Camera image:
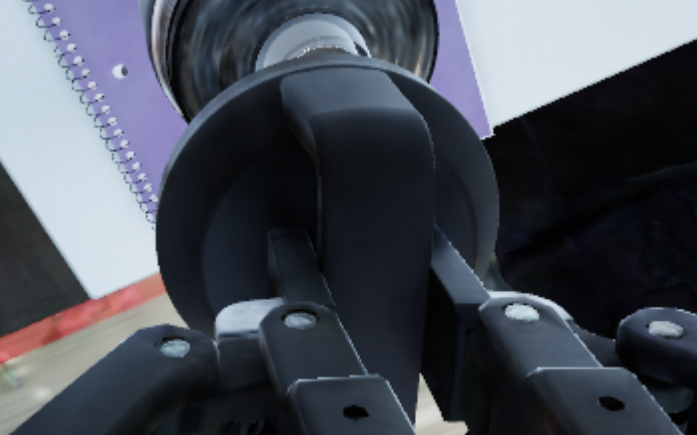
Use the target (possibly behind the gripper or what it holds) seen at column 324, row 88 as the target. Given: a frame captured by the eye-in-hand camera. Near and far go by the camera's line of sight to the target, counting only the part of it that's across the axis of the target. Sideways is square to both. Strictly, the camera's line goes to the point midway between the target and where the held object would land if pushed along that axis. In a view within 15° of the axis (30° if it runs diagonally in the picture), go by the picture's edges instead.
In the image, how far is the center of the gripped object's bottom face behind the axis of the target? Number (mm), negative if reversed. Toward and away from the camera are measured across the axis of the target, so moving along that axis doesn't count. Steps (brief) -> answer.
Leading end at (318, 214), target at (324, 88)
Gap along the axis ≈ 32.8 mm
Pushed straight on, it lands at (289, 149)
Its miss has a component of 36.6 px away from the viewer
Scale that way ≈ 3.32 px/mm
Offset = 36.6 / 3.32 = 11.0 mm
So: 11.0
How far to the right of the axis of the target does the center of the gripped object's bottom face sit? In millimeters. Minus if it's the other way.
-15.4
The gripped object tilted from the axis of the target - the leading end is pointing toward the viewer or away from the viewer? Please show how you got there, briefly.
If it were straight, the gripped object would be seen about 35° from end-on
It's seen about 25° from end-on
Its rear end leans 35 - 25 = 10° toward the viewer, so its leading end points away from the viewer
So: away
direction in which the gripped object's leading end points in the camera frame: [-0.05, -0.36, 0.93]
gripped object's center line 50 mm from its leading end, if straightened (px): (383, 356)
